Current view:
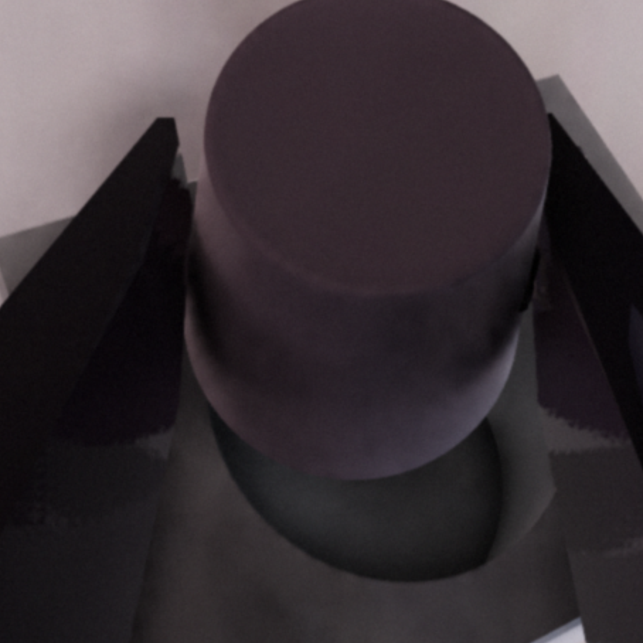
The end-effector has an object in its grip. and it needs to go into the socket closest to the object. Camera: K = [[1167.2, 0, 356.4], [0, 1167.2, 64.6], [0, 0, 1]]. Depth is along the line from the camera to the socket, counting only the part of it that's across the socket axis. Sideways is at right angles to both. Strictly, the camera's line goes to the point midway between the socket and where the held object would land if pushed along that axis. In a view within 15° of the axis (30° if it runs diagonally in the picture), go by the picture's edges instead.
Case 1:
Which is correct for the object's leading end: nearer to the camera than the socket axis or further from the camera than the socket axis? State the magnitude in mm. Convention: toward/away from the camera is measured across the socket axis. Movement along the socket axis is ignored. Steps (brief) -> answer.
Leading end at (352, 304), socket at (393, 385)
Gap along the axis ≈ 7.3 mm
Pushed straight in, it lands at (336, 340)
Its miss has a component of 12.5 px further from the camera
Scale that way ≈ 9.98 px/mm
Offset = 12.5 / 9.98 = 1.3 mm
Answer: further, 1.3 mm
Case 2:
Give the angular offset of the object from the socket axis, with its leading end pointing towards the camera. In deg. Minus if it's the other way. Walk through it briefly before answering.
If it were straight, the object would be seen about 29° from end-on
It's seen about 18° from end-on
Its back end leans 29 - 18 = 11° nearer to the camera, so its leading end points further from the camera
Answer: -11
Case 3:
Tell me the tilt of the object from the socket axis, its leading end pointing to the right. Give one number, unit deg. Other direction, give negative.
4
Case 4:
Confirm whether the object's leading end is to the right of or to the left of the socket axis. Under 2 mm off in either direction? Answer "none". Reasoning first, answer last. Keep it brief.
Leading end at (352, 304), socket at (393, 385)
Gap along the axis ≈ 7.3 mm
Pushed straight in, it lands at (336, 340)
Its miss has a component of 71.0 px to the left
Scale that way ≈ 11.01 px/mm
Offset = 71.0 / 11.01 = 6.4 mm
Answer: left
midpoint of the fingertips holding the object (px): (356, 166)
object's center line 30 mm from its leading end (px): (374, 160)
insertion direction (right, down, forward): [-0.21, 0.61, 0.77]
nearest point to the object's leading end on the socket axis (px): (412, 351)
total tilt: 13°
